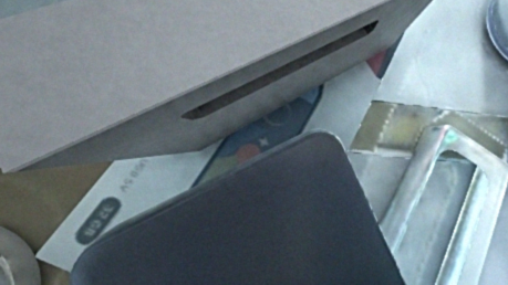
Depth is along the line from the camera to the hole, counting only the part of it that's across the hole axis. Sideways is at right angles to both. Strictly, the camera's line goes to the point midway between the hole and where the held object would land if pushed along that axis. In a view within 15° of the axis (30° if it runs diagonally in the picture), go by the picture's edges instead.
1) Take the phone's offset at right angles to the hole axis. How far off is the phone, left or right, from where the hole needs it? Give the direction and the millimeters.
35 mm left

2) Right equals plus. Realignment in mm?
35 mm

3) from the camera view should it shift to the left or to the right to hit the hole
to the right

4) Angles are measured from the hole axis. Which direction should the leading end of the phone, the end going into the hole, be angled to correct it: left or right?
left

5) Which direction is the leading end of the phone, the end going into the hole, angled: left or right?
right

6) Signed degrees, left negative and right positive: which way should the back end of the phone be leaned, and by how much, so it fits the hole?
+4°

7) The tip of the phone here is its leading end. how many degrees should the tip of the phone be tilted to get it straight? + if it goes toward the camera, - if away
-9°
